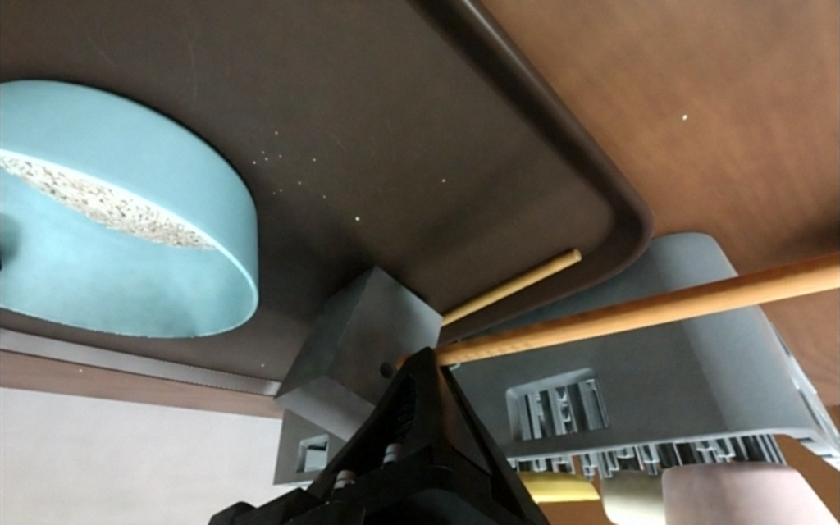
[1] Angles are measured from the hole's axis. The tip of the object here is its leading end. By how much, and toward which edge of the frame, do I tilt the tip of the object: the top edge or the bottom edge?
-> 6° toward the bottom edge
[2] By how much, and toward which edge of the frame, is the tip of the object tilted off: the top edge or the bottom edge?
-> 6° toward the top edge
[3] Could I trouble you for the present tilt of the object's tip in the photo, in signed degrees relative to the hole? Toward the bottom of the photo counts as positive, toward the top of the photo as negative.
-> -6°
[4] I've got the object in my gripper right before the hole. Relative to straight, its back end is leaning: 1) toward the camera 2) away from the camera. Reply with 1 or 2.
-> 1
